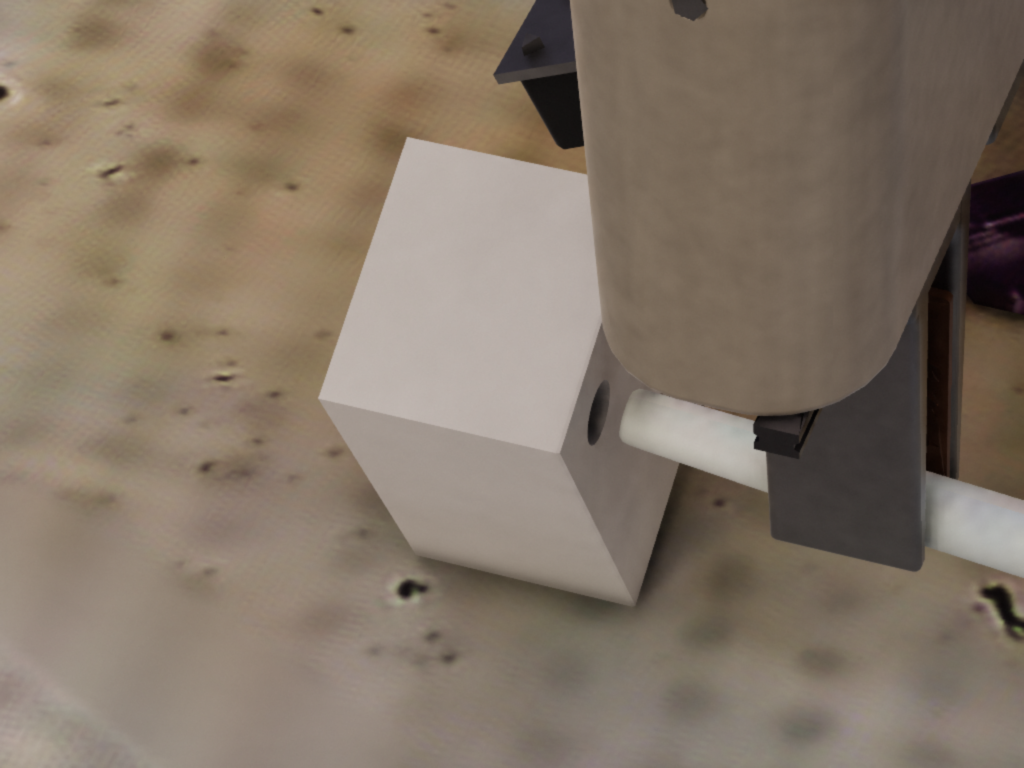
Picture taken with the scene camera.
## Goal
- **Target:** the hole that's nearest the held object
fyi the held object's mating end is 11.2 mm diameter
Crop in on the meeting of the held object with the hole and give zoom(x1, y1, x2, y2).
zoom(530, 260, 770, 500)
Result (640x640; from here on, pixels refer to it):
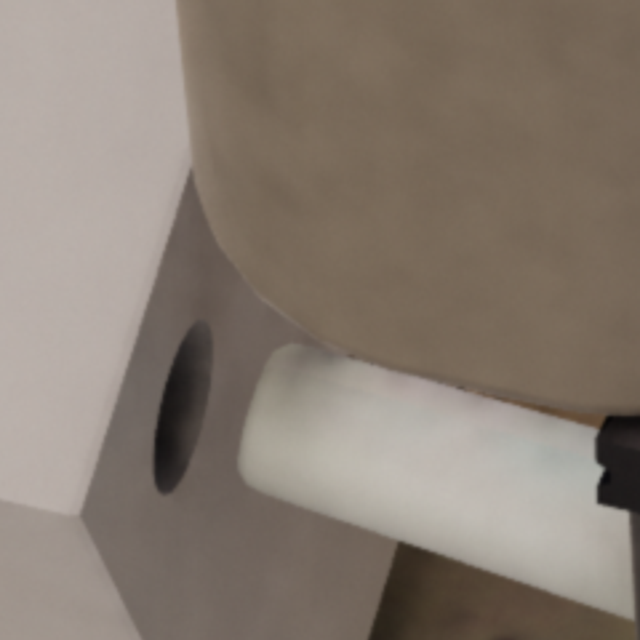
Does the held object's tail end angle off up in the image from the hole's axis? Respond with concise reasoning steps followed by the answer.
Leading end at [255, 410]
20 mm back along its center line: [543, 499]
If it were straight, that would be at [545, 475]
The difference has a component of 23.1 px down in the image
At about 15.3 px/mm, that's 23.1 / 15.3 = 1.5 mm
Its tail end leans asin(1.5 / 20) = 4° that way, so its leading end points up in the image
=> no
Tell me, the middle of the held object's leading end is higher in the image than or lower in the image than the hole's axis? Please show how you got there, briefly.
Leading end at [255, 410], hole at [183, 407]
Gap along the axis ≈ 5.2 mm
Pushed straight in, it lands at [181, 393]
Its miss has a component of 12.9 px up in the image
Scale that way ≈ 15.16 px/mm
Offset = 12.9 / 15.16 = 0.9 mm
=> higher
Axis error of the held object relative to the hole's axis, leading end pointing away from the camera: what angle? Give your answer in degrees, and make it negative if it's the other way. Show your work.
Leading end at [255, 410]
20 mm back along its center line: [543, 499]
If it were straight, that would be at [545, 475]
The difference has a component of 5.7 px away from the camera
At about 3.39 px/mm, that's 5.7 / 3.39 = 1.7 mm
Its tail end leans asin(1.7 / 20) = 5° that way, so its leading end points toward the camera
=> -5
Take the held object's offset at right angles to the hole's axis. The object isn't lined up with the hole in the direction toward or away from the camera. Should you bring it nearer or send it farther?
Farther
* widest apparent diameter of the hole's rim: 181 px
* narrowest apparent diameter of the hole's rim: 46 px
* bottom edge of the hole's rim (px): [163, 495]
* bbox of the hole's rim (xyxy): [153, 318, 212, 495]
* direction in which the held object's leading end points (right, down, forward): [-0.94, -0.29, 0.19]
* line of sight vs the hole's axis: 75°
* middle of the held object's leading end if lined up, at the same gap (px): [257, 424]
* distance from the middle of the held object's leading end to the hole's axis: 1.5 mm
